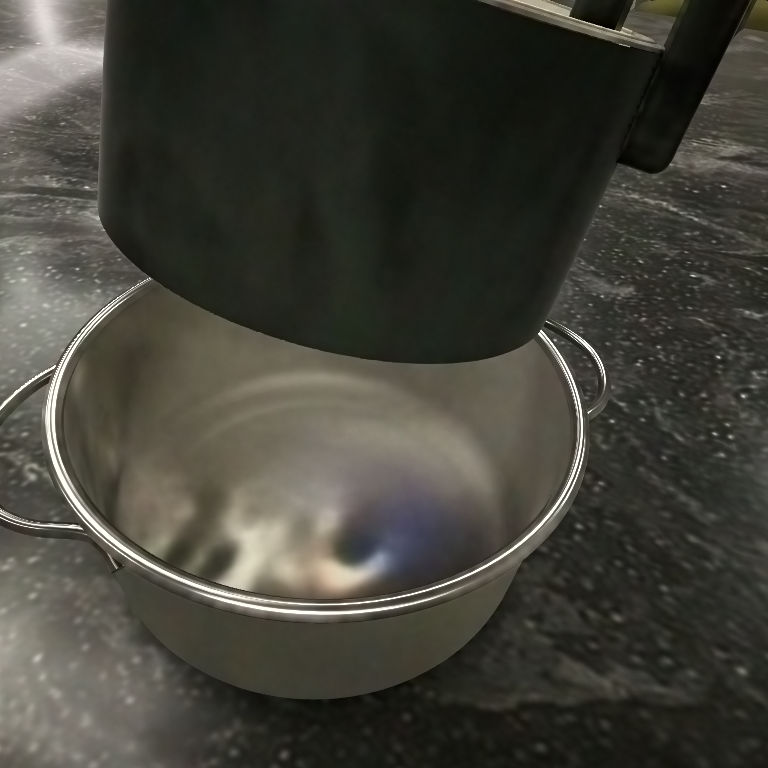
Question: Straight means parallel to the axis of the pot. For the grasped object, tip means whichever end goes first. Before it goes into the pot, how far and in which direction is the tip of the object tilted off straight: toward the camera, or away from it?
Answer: 7.3° toward the camera
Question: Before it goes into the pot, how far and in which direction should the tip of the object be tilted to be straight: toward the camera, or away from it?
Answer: 7.3° away from the camera
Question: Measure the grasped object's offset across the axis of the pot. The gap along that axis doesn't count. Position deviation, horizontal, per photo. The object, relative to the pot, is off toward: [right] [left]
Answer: Right
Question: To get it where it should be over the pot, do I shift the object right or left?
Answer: left
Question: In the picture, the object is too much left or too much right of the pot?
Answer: Too much right
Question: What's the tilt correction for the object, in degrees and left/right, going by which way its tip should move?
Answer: 10.8° right
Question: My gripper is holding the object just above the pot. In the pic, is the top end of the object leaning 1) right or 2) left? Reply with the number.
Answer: 1
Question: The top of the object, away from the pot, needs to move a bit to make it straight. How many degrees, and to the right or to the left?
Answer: 10.8° to the left
